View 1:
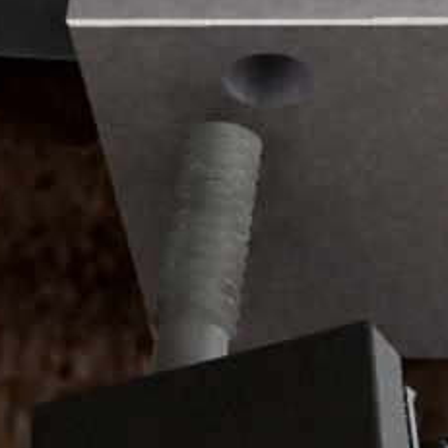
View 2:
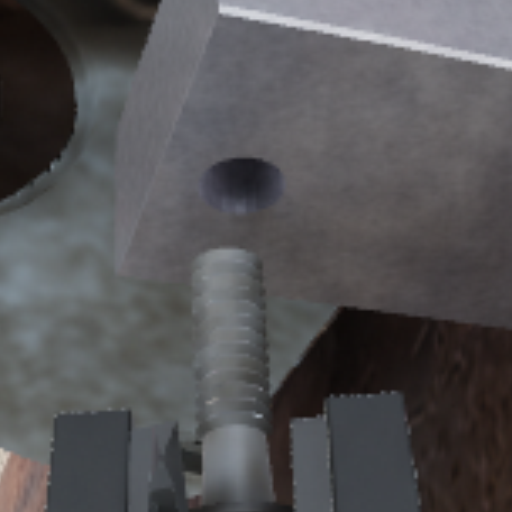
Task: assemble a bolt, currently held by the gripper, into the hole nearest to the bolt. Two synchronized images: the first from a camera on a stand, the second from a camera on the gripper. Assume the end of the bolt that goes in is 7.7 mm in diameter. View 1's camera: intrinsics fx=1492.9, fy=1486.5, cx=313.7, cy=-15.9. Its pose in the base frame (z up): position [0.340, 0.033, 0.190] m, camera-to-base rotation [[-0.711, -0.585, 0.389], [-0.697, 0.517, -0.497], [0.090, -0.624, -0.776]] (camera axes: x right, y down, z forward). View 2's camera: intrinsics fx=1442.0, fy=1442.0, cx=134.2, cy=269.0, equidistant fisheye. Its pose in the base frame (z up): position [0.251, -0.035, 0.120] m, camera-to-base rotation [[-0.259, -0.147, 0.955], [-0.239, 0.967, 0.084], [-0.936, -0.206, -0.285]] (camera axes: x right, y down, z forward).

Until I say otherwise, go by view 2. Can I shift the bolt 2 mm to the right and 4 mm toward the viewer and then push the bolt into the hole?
No. Tilt the bolt's rear end 4° toward the viewer, pivoting on its leading end. Then make that move, and slide it straight in.

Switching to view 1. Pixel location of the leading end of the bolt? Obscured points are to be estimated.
(222, 143)

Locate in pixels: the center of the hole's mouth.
(270, 81)

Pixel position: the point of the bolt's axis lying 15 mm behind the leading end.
(201, 283)

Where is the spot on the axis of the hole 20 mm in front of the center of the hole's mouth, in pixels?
(261, 257)

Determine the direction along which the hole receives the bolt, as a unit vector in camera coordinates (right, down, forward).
[0.02, -0.78, 0.63]

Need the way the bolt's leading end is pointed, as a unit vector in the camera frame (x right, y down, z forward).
[0.09, -0.79, 0.61]

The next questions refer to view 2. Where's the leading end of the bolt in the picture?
(226, 268)

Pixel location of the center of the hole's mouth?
(241, 186)

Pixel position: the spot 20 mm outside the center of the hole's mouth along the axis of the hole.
(251, 342)

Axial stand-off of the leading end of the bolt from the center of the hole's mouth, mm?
8 mm

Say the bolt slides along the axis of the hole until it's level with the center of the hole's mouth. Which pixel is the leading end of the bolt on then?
(223, 209)

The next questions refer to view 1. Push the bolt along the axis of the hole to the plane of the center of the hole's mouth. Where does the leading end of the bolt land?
(227, 76)
